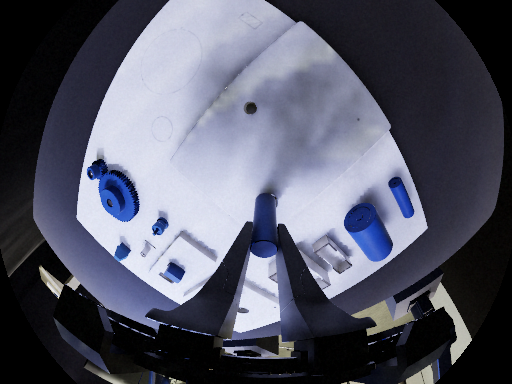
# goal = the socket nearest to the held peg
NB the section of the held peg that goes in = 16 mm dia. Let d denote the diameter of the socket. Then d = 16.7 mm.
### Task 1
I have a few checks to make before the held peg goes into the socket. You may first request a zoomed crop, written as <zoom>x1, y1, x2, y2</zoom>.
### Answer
<zoom>230, 170, 340, 280</zoom>
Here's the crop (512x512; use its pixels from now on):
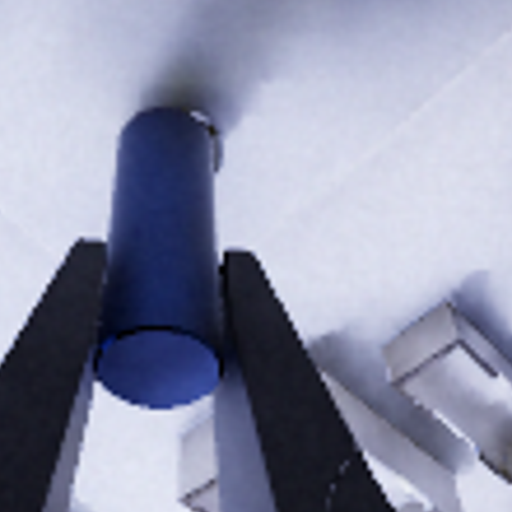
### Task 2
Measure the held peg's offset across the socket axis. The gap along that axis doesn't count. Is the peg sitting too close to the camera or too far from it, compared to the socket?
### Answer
Too close
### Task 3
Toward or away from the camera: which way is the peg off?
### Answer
Toward the camera
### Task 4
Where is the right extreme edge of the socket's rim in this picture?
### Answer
[223, 154]
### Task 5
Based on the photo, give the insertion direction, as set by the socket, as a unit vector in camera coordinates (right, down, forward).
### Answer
[0.07, -0.42, 0.90]
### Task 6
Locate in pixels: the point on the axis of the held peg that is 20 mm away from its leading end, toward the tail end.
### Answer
[162, 221]
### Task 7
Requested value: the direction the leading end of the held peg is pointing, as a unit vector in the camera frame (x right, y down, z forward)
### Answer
[0.06, -0.52, 0.85]
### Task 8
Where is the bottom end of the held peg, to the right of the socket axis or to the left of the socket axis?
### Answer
Left
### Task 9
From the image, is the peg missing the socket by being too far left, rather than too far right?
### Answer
Yes
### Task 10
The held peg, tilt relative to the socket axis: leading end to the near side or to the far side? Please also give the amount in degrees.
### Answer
6.0° to the near side
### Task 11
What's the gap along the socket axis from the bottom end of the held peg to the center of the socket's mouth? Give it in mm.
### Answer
2 mm
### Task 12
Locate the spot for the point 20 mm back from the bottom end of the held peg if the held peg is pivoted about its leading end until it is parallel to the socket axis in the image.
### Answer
[161, 209]
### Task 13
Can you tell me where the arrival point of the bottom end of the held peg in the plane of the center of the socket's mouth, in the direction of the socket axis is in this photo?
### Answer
[165, 141]
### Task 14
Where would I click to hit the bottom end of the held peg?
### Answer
[164, 146]
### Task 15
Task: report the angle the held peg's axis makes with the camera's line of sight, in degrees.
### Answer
34.1
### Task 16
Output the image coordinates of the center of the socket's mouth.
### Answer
[174, 153]
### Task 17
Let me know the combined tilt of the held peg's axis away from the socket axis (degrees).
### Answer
6.0
